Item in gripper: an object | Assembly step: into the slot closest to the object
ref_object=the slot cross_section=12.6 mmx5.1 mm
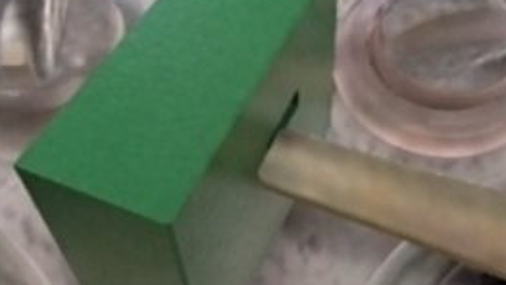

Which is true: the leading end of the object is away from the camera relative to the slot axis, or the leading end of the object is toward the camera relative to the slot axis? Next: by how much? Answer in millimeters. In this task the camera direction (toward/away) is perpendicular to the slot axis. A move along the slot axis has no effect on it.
Toward, 3.3 mm
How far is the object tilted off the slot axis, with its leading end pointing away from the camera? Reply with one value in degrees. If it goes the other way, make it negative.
1.0
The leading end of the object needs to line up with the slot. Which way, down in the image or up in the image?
Up
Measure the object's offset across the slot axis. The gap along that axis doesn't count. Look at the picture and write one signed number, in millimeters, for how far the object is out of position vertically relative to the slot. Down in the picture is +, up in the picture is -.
+5.8 mm
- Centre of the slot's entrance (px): (283, 123)
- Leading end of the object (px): (269, 154)
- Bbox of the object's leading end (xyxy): [254, 124, 283, 186]
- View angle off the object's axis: 73.9°
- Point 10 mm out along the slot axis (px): (337, 141)
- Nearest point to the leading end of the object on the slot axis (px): (286, 124)
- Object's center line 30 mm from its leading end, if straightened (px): (441, 216)
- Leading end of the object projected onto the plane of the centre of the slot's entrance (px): (266, 154)
